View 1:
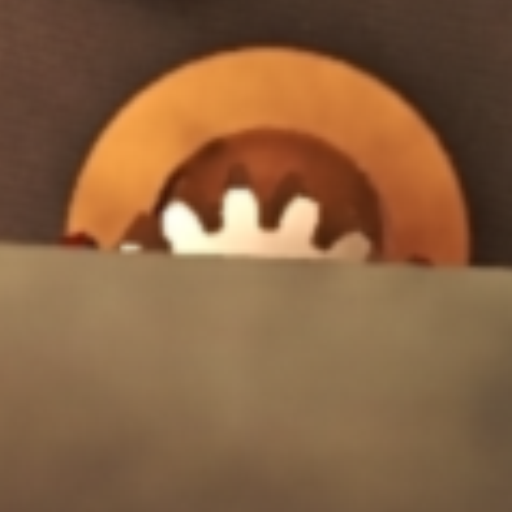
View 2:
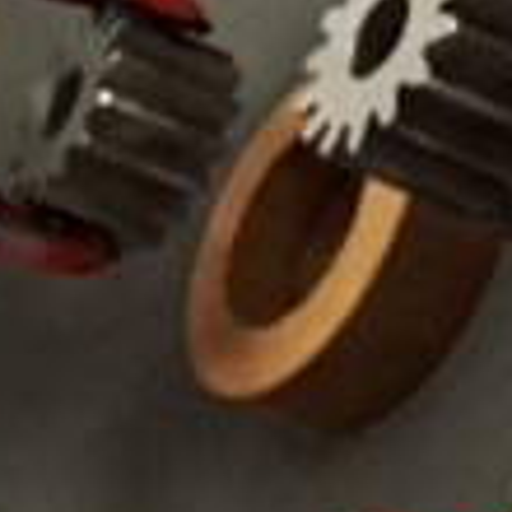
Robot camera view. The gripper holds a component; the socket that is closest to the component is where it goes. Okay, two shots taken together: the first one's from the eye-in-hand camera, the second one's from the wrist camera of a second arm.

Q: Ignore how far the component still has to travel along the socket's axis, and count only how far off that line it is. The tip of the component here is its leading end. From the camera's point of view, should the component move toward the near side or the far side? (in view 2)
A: Toward the near side.

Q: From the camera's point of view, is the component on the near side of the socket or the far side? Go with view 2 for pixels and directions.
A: The far side.

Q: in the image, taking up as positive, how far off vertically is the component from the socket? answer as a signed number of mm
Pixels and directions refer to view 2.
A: +3 mm

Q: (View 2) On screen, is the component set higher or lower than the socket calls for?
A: higher

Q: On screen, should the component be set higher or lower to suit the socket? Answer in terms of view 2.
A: lower
